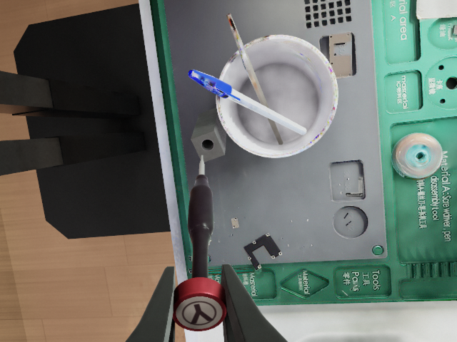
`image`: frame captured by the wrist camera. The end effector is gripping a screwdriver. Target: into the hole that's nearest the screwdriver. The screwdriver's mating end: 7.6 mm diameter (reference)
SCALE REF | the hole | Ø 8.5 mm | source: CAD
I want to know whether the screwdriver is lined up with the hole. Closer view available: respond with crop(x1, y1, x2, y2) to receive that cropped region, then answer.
crop(160, 100, 260, 200)
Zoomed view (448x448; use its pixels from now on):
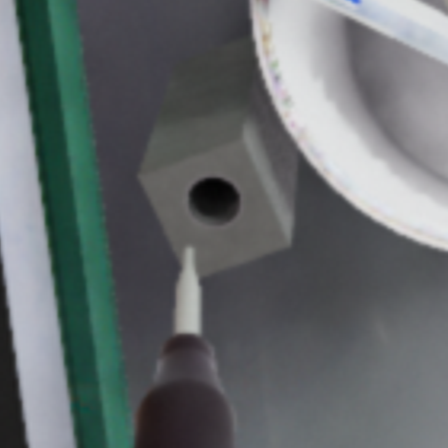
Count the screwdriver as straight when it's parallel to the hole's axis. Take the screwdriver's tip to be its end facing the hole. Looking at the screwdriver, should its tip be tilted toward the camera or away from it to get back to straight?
toward
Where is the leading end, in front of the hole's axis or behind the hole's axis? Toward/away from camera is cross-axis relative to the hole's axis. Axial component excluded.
Behind
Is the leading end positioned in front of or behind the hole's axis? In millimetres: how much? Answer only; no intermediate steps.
Behind, 3.6 mm
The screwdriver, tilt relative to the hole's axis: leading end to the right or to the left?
Left
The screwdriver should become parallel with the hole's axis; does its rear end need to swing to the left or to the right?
Left
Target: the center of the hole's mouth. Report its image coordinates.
[213, 201]
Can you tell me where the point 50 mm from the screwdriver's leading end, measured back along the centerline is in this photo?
[186, 413]
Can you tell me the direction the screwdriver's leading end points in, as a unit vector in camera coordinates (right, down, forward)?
[-0.06, -0.45, 0.89]
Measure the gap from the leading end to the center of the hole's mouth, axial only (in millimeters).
11.0 mm
